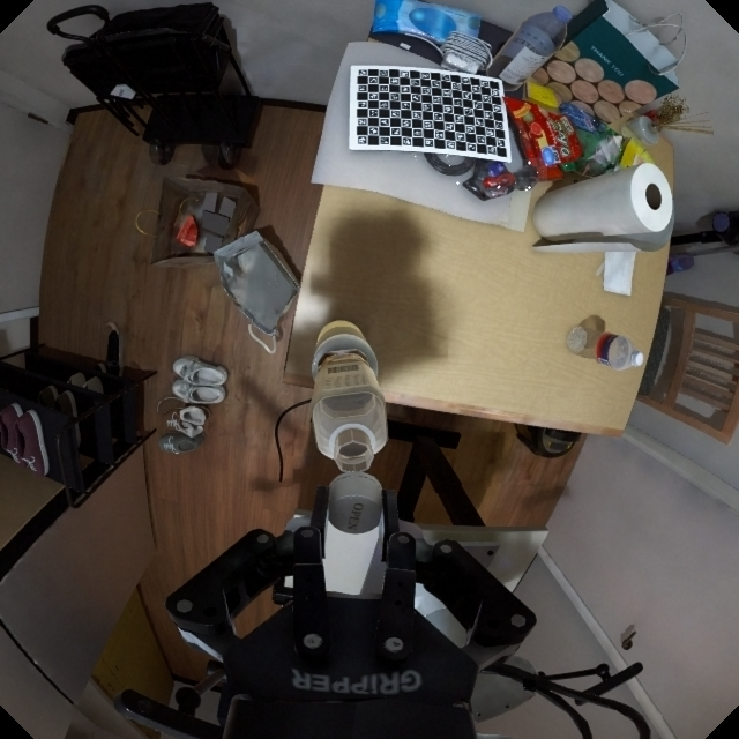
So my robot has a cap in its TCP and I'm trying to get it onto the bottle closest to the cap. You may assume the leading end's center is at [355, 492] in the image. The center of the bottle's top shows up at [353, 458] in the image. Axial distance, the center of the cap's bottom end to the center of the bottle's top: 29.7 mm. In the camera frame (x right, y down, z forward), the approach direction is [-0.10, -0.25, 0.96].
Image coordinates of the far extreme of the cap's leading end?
[357, 511]
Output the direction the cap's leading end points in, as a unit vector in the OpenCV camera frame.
[-0.02, -0.32, 0.95]
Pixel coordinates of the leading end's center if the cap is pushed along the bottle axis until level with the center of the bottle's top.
[352, 466]
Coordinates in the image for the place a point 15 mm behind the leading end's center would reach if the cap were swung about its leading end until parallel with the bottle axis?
[357, 507]
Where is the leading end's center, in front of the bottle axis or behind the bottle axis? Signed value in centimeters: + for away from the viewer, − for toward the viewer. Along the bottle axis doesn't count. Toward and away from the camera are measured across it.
0.6
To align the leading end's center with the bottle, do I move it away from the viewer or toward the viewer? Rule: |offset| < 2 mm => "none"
Toward
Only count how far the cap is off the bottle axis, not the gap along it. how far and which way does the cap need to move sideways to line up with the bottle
1 mm right
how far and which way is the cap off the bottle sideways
1 mm left
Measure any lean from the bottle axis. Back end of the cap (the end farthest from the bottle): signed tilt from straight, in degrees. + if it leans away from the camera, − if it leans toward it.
4°
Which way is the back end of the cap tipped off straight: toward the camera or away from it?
The back end is tipped away from the camera.
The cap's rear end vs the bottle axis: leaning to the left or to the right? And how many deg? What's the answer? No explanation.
5° left
